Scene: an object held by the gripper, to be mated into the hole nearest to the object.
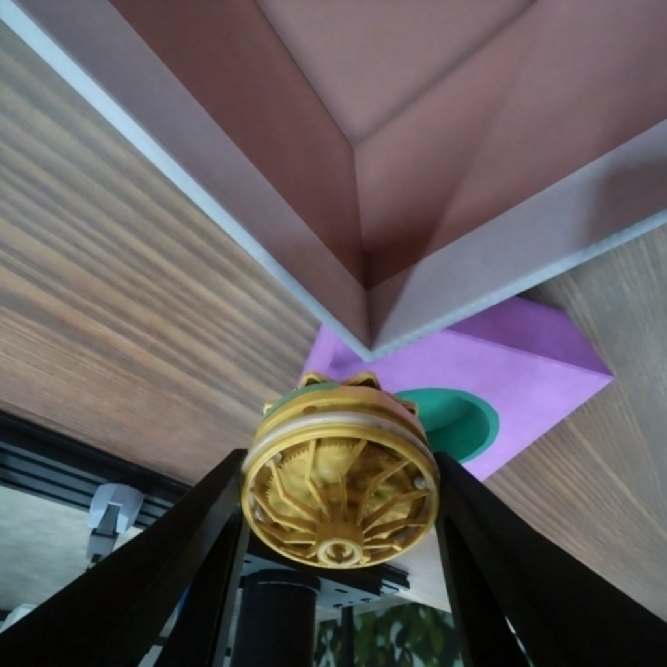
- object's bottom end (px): (340, 436)
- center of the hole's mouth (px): (421, 436)
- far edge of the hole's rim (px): (421, 469)
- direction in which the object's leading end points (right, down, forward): [0.02, -0.43, 0.90]
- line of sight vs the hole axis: 58 degrees
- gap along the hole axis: 23.0 mm
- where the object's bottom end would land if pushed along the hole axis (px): (340, 379)
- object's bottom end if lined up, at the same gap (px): (432, 491)
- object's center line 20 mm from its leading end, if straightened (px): (340, 503)
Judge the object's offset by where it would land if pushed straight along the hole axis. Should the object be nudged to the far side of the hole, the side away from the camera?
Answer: Yes
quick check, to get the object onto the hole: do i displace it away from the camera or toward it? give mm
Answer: away from the camera, 39.5 mm
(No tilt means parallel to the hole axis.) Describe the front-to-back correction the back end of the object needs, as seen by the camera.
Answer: Leaning away from the camera
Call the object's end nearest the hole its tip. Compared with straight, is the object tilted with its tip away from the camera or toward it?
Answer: It's tilted with its tip away from the camera.
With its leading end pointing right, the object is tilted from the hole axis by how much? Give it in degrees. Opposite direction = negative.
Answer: -2
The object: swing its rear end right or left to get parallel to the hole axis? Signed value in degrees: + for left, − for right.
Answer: 2
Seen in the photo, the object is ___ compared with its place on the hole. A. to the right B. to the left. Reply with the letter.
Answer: B
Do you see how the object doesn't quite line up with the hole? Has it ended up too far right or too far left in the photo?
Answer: It's ended up too far left.
